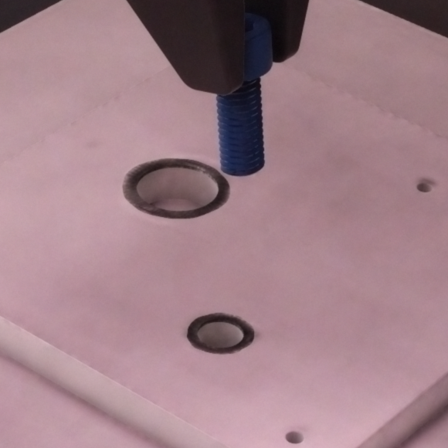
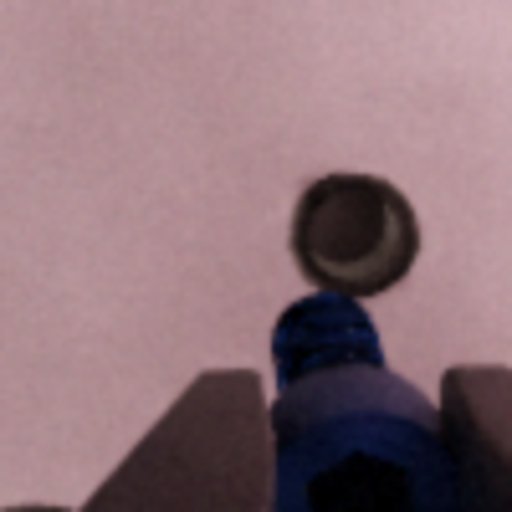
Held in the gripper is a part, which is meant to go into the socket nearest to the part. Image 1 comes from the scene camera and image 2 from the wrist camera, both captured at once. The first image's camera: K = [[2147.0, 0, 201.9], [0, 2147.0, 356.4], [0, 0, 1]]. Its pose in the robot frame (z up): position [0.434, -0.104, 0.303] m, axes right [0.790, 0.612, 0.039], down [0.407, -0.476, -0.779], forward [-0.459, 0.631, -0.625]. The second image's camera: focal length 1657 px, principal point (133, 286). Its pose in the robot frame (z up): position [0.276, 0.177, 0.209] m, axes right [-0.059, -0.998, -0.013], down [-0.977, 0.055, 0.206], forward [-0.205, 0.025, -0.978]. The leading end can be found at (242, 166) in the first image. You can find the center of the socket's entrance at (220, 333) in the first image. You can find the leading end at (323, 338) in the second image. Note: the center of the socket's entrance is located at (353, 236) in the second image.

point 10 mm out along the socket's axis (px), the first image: (222, 291)
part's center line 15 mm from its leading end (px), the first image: (238, 92)
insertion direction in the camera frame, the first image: [-0.04, 0.78, 0.63]
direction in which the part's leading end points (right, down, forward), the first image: [0.06, 0.84, 0.55]
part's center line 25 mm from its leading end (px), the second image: (357, 484)
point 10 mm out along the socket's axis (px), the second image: (365, 255)
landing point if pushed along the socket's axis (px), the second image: (288, 255)
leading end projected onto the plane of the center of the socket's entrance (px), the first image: (233, 314)

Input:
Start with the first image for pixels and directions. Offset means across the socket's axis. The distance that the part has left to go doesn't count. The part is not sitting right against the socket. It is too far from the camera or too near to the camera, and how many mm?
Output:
Too far from the camera, by 6.1 mm.

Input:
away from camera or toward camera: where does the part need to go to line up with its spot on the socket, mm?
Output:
toward camera, 6.1 mm

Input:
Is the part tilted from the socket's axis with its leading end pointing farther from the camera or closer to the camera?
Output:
closer

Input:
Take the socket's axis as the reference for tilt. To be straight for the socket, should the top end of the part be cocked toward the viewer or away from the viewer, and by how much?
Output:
Toward the viewer, 5°

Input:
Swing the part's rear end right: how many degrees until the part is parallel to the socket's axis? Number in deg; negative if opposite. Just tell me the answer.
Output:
6

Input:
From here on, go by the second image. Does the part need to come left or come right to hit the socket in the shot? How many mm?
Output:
Right, 6.2 mm

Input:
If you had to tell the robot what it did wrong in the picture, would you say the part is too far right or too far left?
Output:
I'd say it's too far left.
